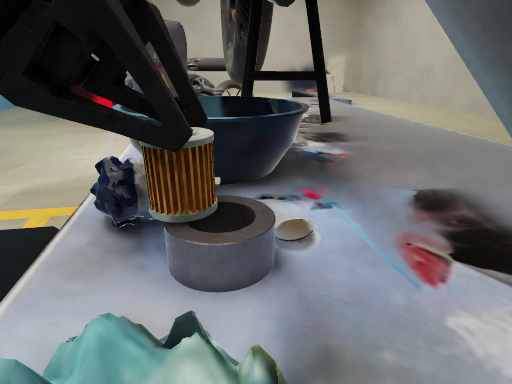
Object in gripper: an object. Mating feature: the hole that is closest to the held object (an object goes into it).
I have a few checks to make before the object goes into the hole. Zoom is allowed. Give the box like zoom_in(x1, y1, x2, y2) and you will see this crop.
zoom_in(0, 60, 270, 330)
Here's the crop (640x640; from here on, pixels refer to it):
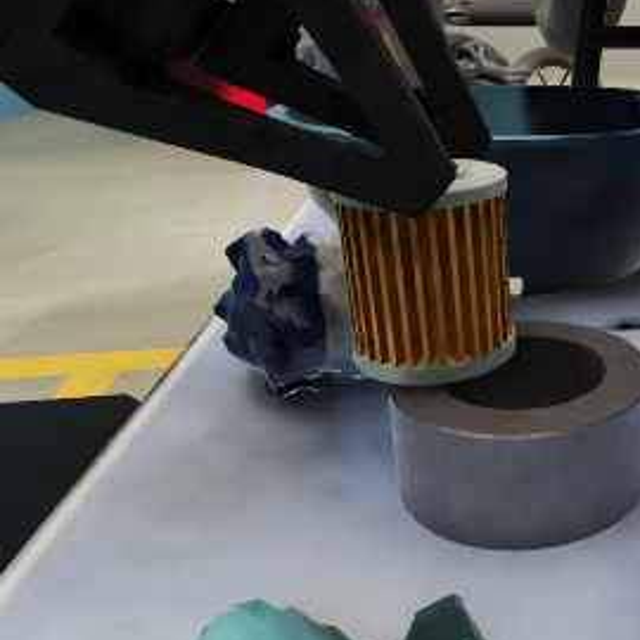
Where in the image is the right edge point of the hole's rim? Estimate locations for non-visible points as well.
(605,363)
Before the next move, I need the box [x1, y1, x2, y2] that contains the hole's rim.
[437, 336, 605, 409]
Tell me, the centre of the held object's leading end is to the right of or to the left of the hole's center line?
Left
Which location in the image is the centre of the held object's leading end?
(436,348)
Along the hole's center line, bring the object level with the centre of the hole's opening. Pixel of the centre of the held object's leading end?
(437,355)
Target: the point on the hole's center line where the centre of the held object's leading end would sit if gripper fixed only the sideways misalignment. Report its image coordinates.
(522,361)
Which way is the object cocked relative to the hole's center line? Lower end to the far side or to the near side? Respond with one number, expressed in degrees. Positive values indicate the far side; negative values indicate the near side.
0
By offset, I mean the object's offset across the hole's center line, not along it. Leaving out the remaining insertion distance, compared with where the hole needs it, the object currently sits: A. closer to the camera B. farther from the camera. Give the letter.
B
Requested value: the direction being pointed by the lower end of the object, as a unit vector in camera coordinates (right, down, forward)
[0.00, 0.93, 0.38]
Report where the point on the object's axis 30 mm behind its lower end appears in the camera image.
(426,243)
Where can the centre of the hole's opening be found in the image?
(522,369)
